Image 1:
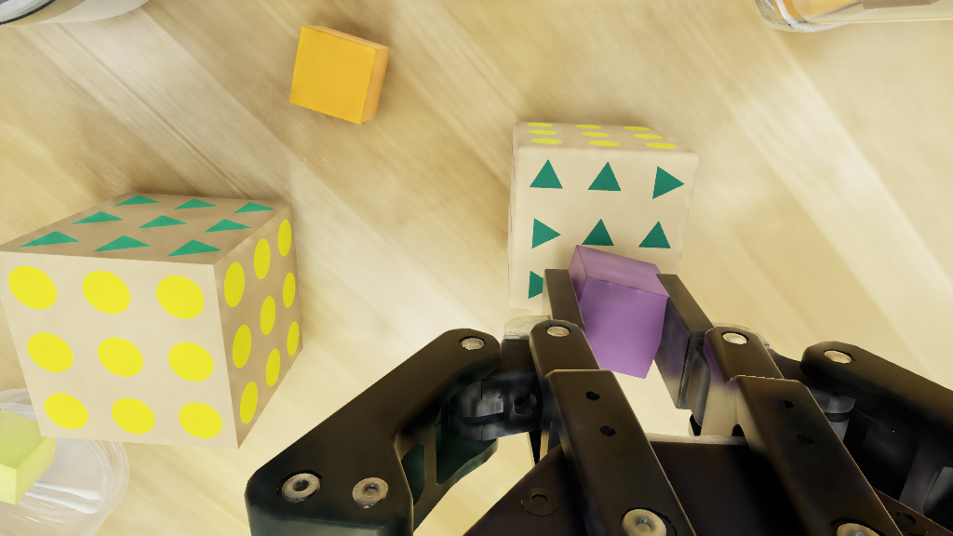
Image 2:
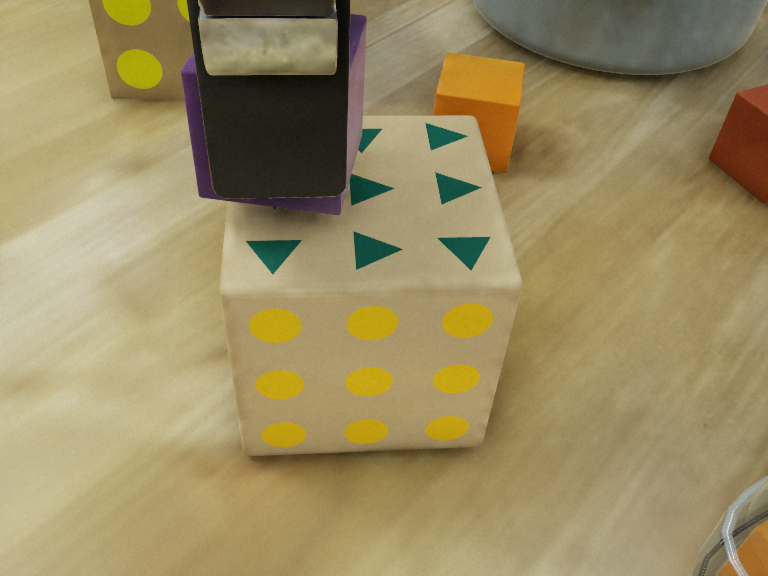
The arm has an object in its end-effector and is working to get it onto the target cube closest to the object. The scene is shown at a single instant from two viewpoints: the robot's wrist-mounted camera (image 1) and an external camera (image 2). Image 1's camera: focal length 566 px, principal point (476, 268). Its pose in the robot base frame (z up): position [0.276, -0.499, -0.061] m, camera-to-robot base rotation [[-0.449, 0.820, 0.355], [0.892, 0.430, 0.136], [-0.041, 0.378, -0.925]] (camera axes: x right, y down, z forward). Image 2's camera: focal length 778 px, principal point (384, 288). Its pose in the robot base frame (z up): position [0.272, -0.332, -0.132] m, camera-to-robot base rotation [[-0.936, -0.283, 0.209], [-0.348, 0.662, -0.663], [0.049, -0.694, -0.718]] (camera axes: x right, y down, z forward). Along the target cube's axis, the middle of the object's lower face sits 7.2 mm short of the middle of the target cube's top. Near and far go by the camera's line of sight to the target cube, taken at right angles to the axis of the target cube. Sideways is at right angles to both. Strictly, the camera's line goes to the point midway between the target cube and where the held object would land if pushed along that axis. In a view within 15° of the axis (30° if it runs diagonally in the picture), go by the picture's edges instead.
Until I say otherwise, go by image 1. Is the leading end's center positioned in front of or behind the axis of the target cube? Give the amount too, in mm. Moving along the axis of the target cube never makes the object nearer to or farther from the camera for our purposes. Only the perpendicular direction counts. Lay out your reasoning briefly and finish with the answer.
Image 1: leading end at (602, 291), target cube at (598, 236)
Image 2: leading end at (284, 165), target cube at (365, 188)
Let g be the gap along the axis, d the offset away from image 1's camera, and s the offset to the right in image 1
s ≈ -5.7 mm
In image 1 it looks 15.8 mm out along the axis: 0.36 g + 0.93 d + 0.04 s = 15.8
In image 2 it looks 3.7 mm out along the axis: 0.78 g - 0.34 d - 0.53 s = 3.7
Solving: g = 7.2 mm, d = 14.5 mm
Answer: Behind, 14.5 mm

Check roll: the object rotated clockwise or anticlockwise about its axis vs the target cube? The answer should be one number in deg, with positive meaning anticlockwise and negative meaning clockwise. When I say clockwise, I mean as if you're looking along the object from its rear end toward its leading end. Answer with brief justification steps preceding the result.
Across its leading end, its midline runs from (563, 281) to (641, 301)
Matched to the target cube, that would run from (561, 289) to (643, 293)
So it's rolled about 12° clockwise
Answer: -12

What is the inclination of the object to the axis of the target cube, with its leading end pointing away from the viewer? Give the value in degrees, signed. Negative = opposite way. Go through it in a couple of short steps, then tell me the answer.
Leading end at (602, 291)
20 mm back along its center line: (613, 320)
If it were straight, that would be at (614, 321)
The difference has a component of 0.6 px toward the viewer
At about 3.2 px/mm, that's 0.6 / 3.2 = 0.2 mm
Its rear end leans asin(0.2 / 20) = 1° that way, so its leading end points away from the viewer
Answer: 1
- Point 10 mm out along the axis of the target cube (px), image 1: (604, 247)
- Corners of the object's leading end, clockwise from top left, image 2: (236, 120), (362, 135), (340, 217), (198, 198)
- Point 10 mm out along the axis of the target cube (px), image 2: (366, 147)
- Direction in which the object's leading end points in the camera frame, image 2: [-0.05, 0.70, 0.71]
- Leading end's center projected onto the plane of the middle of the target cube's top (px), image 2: (286, 195)
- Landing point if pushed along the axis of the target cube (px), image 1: (598, 282)

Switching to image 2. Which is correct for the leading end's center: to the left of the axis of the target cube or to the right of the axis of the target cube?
Left

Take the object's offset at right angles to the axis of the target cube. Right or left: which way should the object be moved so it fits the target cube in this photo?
right
